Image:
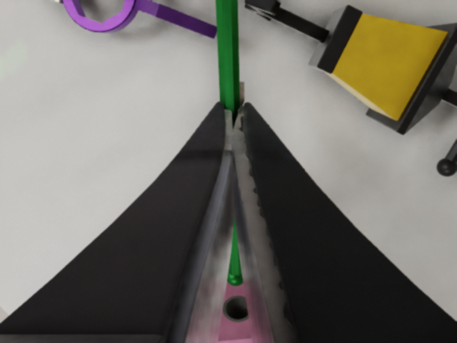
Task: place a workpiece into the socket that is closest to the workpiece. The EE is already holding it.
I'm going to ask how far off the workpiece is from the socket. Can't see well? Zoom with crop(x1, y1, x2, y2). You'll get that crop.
crop(170, 210, 300, 340)
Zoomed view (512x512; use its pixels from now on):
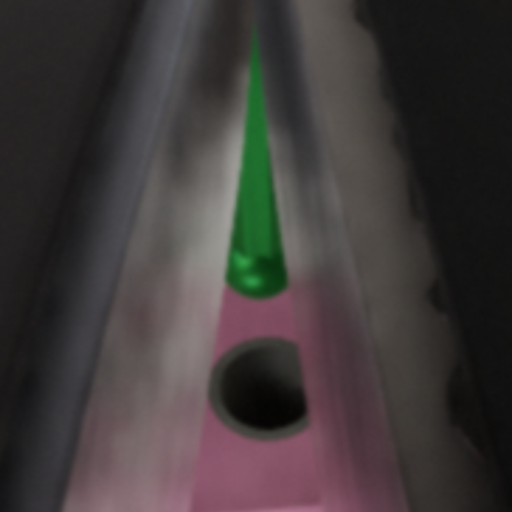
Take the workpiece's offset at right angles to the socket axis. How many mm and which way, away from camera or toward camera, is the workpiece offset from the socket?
2.8 mm away from the camera.
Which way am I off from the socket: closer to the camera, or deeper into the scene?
Deeper into the scene.
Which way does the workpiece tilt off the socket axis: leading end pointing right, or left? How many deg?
0°
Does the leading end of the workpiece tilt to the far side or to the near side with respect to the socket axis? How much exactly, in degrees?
Near side, 10°
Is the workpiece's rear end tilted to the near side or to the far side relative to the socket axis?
Far side
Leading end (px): [260, 288]
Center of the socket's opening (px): [267, 387]
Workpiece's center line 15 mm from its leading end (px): [254, 100]
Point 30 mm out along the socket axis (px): [254, 61]
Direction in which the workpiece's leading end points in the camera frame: [0.03, 0.89, 0.46]
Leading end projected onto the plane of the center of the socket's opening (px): [262, 352]
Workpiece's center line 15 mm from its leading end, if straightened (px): [253, 128]
